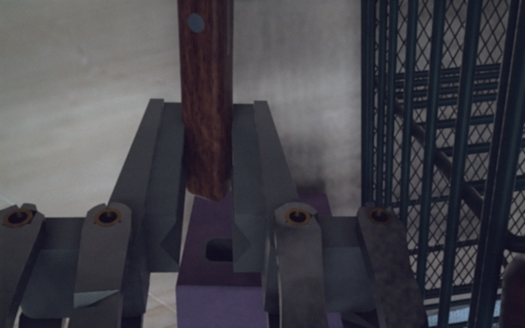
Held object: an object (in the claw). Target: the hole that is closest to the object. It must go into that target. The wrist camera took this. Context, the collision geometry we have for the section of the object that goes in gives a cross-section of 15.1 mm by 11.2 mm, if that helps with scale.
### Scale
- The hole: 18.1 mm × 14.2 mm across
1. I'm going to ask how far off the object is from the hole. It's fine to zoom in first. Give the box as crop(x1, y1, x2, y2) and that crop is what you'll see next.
crop(50, 0, 360, 310)
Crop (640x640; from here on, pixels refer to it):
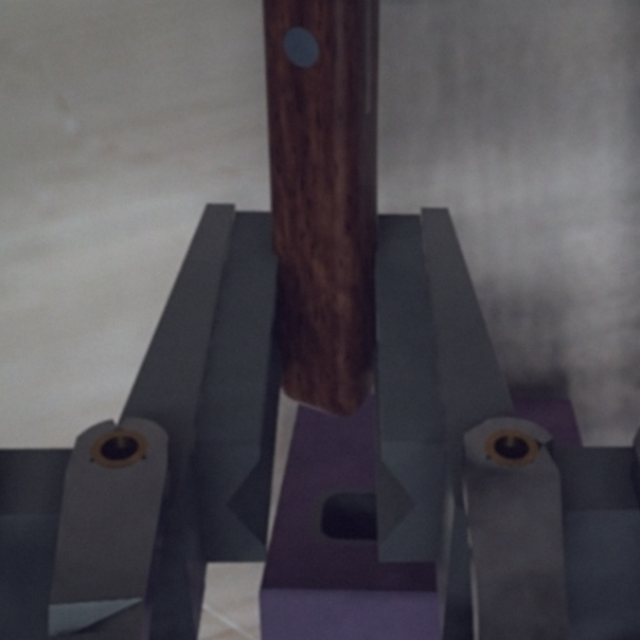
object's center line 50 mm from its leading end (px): (323,123)
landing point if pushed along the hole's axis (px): (328,517)
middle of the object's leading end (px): (326,398)
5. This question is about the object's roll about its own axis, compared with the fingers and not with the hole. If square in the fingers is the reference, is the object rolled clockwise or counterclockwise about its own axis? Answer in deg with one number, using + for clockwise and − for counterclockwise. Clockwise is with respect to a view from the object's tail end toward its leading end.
29
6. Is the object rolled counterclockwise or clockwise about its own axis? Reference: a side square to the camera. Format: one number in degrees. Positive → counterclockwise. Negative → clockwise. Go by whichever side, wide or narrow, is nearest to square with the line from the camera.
-30
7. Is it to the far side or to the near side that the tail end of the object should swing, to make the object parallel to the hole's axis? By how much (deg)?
far side, 10°
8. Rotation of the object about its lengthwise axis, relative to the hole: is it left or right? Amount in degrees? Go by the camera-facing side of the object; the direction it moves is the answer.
left, 25°
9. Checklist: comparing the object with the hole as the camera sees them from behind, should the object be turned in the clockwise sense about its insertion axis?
No
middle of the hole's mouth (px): (372,515)
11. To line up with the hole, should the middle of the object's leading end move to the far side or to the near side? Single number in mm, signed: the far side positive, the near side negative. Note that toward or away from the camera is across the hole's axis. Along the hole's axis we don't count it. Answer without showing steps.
0.4
